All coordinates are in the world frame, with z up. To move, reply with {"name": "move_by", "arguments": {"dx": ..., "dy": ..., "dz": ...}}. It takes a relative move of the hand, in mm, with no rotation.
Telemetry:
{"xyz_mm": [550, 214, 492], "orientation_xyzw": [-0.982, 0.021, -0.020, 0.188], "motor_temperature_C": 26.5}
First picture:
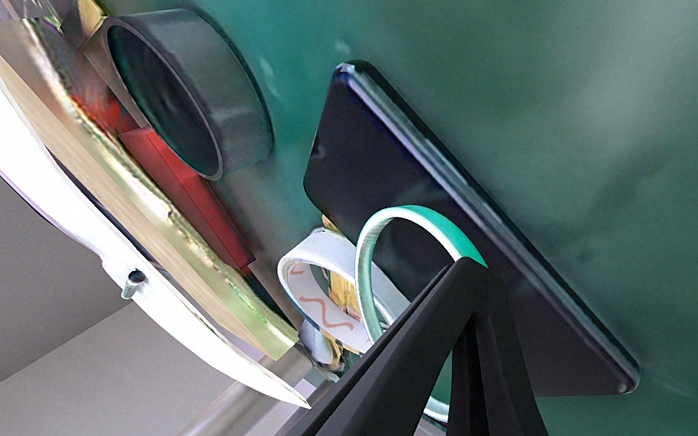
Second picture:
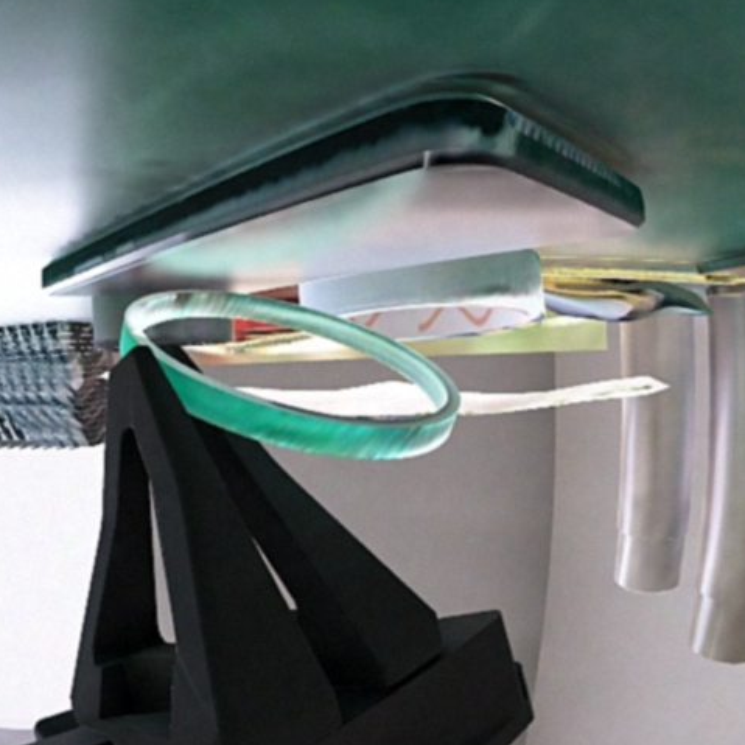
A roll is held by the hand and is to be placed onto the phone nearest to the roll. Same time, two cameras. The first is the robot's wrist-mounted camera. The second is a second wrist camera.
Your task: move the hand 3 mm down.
{"name": "move_by", "arguments": {"dx": 0, "dy": 0, "dz": -3}}

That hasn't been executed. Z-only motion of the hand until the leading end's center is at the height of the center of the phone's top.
{"name": "move_by", "arguments": {"dx": 0, "dy": 0, "dz": -20}}
